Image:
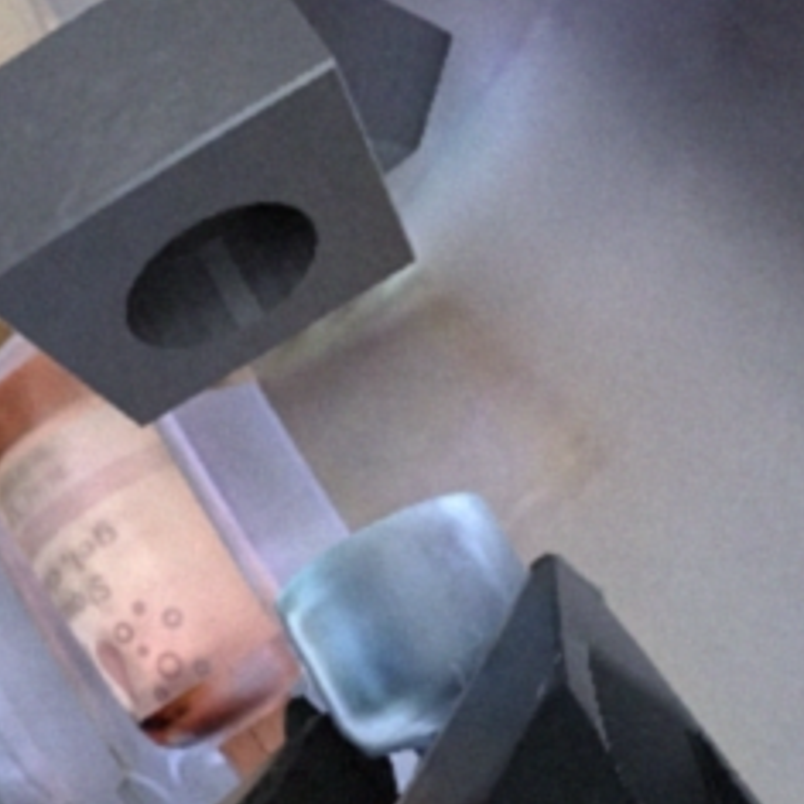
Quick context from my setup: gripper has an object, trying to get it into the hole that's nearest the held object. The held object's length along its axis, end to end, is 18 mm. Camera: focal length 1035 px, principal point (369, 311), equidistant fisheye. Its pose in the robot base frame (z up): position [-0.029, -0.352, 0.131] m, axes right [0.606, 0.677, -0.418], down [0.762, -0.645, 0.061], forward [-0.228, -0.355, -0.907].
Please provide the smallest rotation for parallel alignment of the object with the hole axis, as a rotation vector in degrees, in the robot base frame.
[0, 1, 0]
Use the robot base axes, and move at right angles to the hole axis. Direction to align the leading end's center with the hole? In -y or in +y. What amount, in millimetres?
2.6 mm -y
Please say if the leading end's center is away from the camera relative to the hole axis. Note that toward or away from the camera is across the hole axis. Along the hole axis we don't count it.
No
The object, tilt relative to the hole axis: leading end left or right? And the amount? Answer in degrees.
1 degree right
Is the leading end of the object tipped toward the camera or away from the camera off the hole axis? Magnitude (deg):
1 degree away
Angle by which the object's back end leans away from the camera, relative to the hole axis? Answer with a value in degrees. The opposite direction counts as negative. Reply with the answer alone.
-1
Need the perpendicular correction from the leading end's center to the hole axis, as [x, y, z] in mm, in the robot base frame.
[1.1, -2.6, -3.8]
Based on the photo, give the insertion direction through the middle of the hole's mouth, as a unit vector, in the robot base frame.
[-0.96, 0.00, -0.27]
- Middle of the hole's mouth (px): (223, 280)
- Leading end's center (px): (380, 557)
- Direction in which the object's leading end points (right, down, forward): [-0.46, -0.75, 0.48]
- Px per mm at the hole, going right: 11.2
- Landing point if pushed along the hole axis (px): (210, 252)
